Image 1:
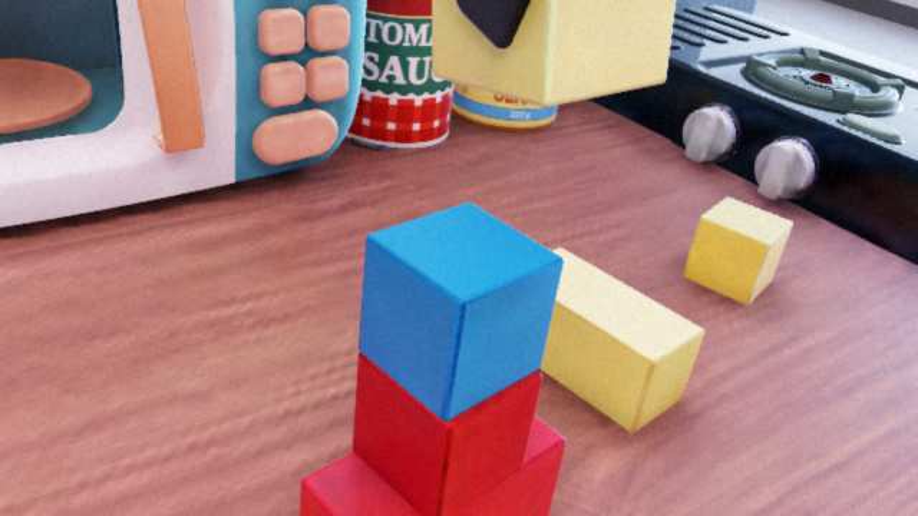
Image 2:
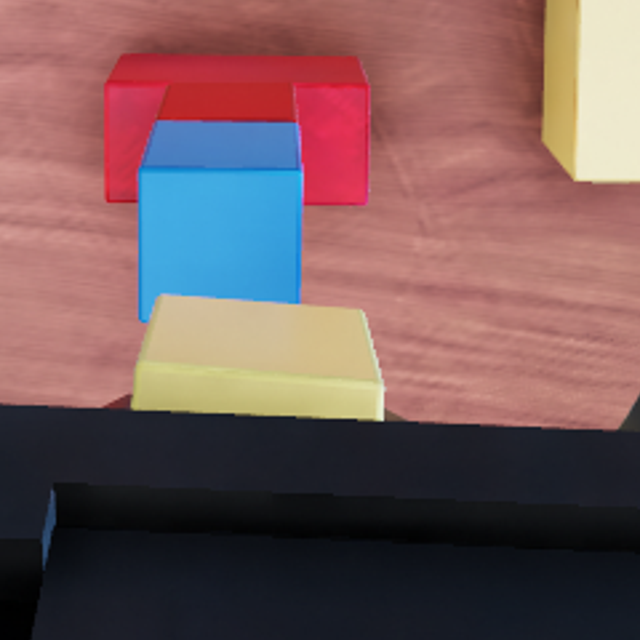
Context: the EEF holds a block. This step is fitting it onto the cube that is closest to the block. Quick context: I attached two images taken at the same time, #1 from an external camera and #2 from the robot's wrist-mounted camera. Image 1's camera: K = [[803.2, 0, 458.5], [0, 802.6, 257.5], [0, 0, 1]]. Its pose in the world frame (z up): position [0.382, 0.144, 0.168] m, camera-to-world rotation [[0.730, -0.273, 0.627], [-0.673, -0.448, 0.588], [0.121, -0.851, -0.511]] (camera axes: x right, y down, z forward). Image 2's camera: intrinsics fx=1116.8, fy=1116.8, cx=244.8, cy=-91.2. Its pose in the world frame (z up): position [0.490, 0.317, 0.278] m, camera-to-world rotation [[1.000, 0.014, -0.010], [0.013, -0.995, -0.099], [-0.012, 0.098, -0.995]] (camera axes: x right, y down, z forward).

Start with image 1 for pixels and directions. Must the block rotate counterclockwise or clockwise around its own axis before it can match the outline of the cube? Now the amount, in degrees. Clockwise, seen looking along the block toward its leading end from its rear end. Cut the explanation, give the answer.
3° counterclockwise
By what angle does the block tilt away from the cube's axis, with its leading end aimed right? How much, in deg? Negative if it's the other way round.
7
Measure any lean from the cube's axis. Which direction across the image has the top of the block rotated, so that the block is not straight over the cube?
Left
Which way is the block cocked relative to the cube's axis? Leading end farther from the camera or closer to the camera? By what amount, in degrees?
6° closer
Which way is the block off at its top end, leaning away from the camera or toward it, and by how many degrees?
Away from the camera, 6°
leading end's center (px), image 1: (547, 80)
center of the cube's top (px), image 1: (466, 245)
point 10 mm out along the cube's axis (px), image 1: (472, 201)
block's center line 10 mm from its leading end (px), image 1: (551, 21)
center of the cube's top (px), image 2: (219, 247)
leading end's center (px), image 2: (252, 401)
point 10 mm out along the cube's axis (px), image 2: (217, 271)
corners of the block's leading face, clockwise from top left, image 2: (154, 291), (364, 307), (351, 511), (138, 494)
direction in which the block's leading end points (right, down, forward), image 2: [0.01, 0.06, 1.00]
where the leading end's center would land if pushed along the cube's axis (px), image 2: (253, 291)
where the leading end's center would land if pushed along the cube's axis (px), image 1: (515, 255)
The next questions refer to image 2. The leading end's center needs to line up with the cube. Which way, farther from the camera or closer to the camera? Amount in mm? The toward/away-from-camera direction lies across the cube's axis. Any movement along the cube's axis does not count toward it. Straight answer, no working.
7.7 mm closer
